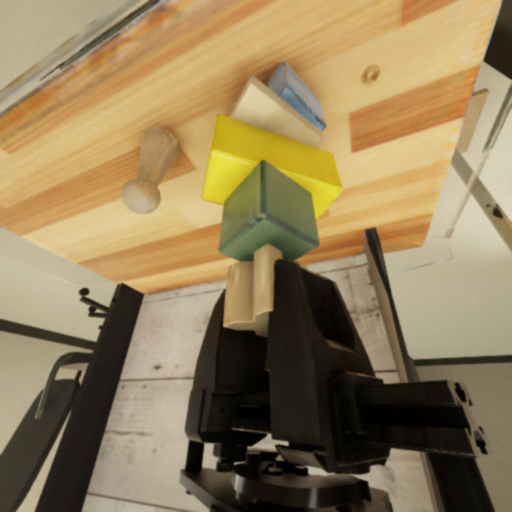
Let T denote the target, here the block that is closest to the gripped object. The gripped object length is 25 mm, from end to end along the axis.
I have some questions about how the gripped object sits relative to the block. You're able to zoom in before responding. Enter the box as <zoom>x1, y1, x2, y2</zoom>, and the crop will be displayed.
<zoom>170, 150, 360, 340</zoom>
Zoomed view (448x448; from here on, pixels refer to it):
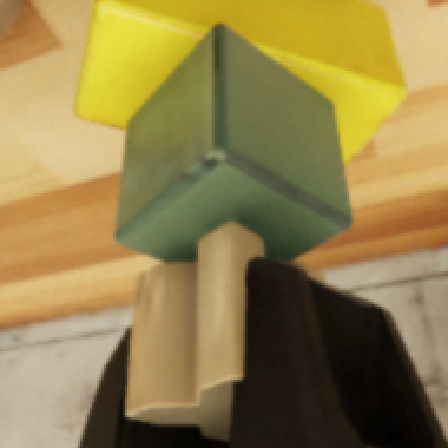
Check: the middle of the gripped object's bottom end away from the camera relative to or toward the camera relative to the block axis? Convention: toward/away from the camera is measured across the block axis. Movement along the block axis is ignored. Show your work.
Leading end at (229, 276), block at (230, 236)
Gap along the axis ≈ 2.5 mm
Pushed straight on, it lands at (229, 264)
Its miss has a component of 27.6 px away from the camera
Scale that way ≈ 3.11 px/mm
Offset = 27.6 / 3.11 = 8.9 mm
Final answer: Away
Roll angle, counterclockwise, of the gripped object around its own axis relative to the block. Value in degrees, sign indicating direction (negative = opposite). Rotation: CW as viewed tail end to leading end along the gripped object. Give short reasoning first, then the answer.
Across its leading end, its midline runs from (182, 299) to (283, 249)
Matched to the block, that would run from (188, 301) to (278, 246)
So it's rolled about 6° clockwise
Final answer: -6
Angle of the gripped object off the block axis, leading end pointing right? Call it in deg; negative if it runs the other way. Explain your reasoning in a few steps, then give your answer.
Leading end at (229, 276)
20 mm back along its center line: (232, 385)
If it were straight, that would be at (231, 385)
The difference has a component of 1.2 px right
At about 6.33 px/mm, that's 1.2 / 6.33 = 0.2 mm
Its tail end leans asin(0.2 / 20) = 1° that way, so its leading end points left
Final answer: -1
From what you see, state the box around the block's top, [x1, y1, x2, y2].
[110, 150, 358, 295]
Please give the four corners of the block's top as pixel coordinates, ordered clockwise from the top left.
(110, 244), (219, 150), (358, 228), (238, 295)
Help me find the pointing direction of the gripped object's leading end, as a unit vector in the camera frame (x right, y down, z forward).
[0.00, -0.84, 0.54]
